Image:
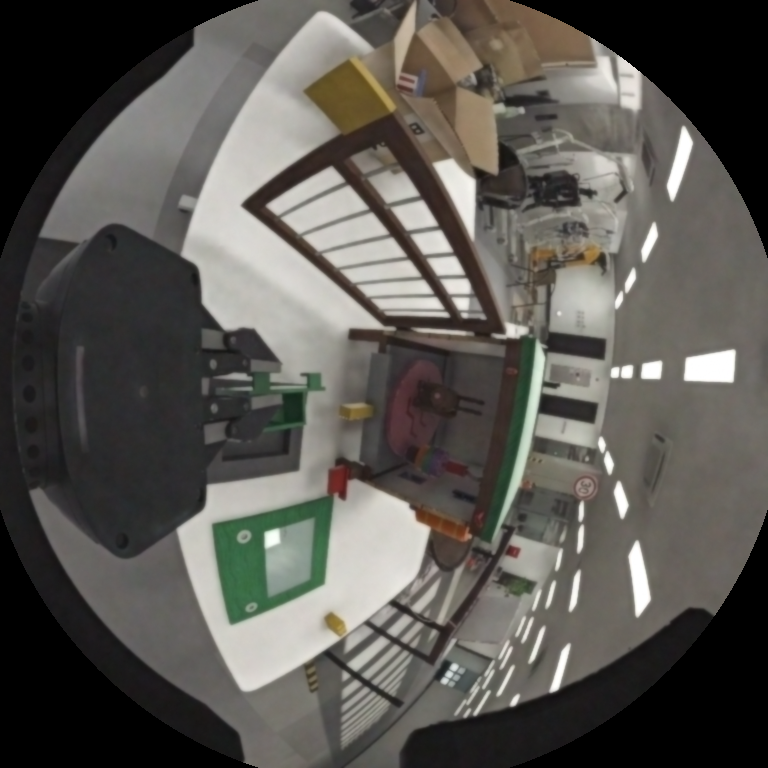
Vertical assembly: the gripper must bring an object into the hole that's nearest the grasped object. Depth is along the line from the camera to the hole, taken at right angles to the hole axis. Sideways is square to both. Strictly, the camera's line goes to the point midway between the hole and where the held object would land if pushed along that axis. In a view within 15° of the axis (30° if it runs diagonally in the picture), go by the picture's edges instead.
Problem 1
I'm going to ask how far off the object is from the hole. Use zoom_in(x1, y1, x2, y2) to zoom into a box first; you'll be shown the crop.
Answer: zoom_in(130, 320, 330, 520)
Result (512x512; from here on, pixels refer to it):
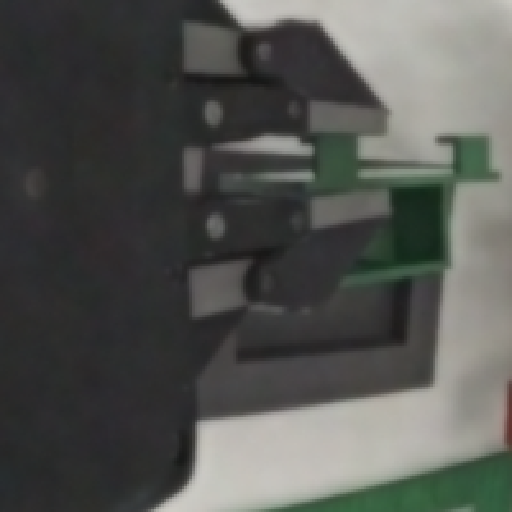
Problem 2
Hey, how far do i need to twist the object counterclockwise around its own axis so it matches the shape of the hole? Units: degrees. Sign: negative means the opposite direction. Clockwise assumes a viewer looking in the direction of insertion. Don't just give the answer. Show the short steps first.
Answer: Across its leading end, its midline runs from (311,172) to (316,270)
Matched to the hole, that would run from (315,172) to (313,271)
So it's rolled about 5° counterclockwise
So: -5
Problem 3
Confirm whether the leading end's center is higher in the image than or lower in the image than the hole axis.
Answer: higher
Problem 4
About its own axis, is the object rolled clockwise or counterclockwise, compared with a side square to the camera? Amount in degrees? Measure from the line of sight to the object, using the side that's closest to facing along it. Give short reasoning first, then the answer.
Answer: Across its leading end, its midline runs from (311,172) to (316,270)
Square to the camera, that would run from (319,173) to (308,271)
So it's rolled about 11° counterclockwise
So: 11° counterclockwise
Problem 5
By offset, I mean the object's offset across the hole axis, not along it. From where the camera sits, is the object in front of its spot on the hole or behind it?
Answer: in front
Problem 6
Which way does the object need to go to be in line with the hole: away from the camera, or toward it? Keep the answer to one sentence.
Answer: It needs to go away from the camera.
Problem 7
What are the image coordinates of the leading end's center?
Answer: (313,222)
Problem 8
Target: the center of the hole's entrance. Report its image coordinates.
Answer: (328,304)
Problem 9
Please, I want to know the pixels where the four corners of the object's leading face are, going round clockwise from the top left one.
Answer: (218,176), (392,169), (396,259), (225,283)
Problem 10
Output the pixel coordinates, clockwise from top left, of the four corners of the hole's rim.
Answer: (238,254), (415,251), (406,344), (235,363)
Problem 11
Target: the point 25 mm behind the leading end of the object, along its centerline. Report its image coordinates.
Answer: (355,227)
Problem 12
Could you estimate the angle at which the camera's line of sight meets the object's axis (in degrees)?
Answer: 30
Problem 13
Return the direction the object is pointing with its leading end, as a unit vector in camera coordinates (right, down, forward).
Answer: [-0.83, 0.00, 0.55]
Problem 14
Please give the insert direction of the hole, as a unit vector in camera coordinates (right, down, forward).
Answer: [-0.79, -0.16, 0.60]
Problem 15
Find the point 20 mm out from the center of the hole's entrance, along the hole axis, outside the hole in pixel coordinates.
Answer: (356,323)
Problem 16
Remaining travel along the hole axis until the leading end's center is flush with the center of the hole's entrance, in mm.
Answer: 11.7 mm
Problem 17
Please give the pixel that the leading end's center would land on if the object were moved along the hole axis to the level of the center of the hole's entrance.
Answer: (298,214)
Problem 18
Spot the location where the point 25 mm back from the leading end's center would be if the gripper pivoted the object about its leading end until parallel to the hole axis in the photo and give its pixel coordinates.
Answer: (350,241)
